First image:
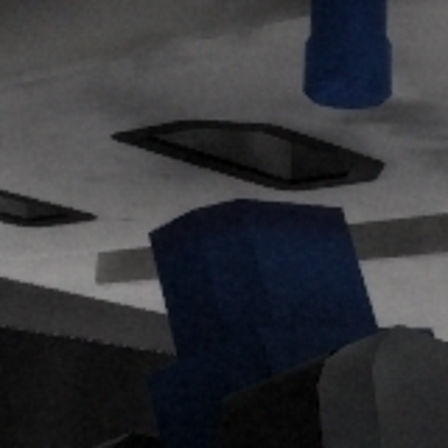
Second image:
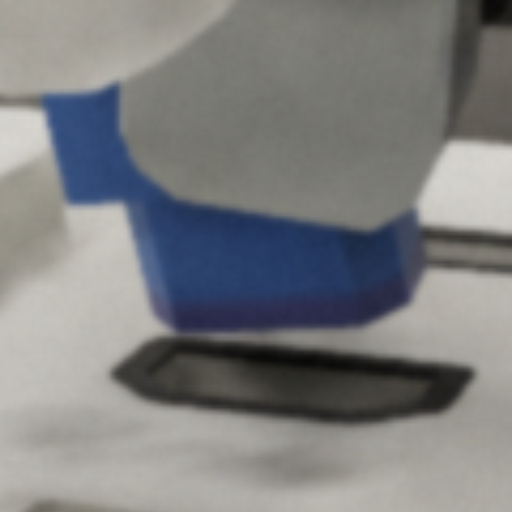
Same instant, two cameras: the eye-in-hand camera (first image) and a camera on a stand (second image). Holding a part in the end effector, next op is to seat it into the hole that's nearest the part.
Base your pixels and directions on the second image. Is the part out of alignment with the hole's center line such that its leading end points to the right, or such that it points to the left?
right
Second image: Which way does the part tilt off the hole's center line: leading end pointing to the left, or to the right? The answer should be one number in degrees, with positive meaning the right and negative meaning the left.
12
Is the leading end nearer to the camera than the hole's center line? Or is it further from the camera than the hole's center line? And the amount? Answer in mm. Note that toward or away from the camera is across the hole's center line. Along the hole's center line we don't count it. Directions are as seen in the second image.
further, 0.5 mm
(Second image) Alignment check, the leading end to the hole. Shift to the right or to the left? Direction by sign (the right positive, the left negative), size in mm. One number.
0.1
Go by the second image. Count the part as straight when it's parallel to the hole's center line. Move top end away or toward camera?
away
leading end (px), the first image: [256, 220]
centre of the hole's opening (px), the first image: [261, 155]
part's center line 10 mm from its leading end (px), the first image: [289, 340]
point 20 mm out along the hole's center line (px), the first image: [252, 405]
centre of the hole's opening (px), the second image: [285, 380]
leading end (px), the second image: [285, 300]
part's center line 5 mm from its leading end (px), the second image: [269, 233]
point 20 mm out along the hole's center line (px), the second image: [287, 81]
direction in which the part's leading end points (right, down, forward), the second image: [0.23, 0.91, 0.34]
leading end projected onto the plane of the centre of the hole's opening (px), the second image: [284, 377]
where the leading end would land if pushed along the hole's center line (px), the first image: [259, 157]
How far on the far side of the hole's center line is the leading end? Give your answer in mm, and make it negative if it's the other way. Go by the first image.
0.5
